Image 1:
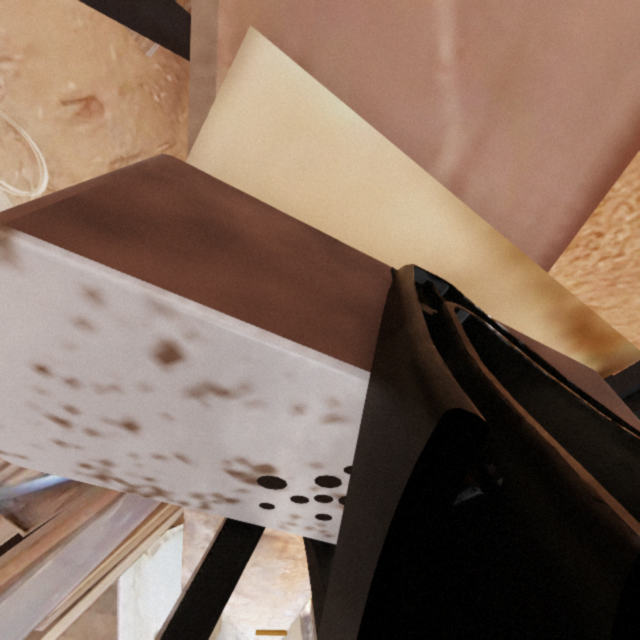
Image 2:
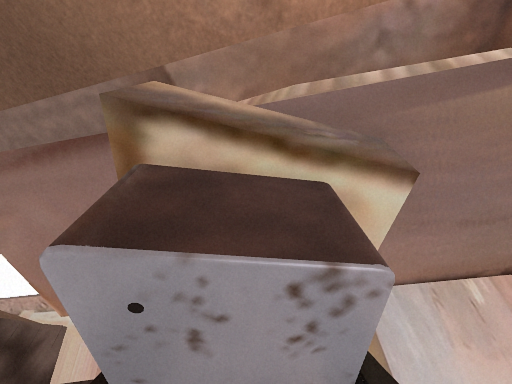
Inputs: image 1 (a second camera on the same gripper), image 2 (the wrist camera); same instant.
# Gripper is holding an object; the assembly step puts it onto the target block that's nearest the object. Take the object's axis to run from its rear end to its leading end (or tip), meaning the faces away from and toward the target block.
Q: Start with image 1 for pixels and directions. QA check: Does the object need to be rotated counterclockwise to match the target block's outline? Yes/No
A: No
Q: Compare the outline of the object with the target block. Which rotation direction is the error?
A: Counterclockwise
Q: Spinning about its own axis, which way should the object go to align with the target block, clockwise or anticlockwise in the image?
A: It should go clockwise.
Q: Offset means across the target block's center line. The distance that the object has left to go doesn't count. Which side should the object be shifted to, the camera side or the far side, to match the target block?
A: The far side, 3 mm.
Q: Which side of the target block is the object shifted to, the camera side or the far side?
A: The camera side, 3 mm.
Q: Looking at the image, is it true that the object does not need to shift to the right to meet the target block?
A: No
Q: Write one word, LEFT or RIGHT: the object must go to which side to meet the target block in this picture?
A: RIGHT
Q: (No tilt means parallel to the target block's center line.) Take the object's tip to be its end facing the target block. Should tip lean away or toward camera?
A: away
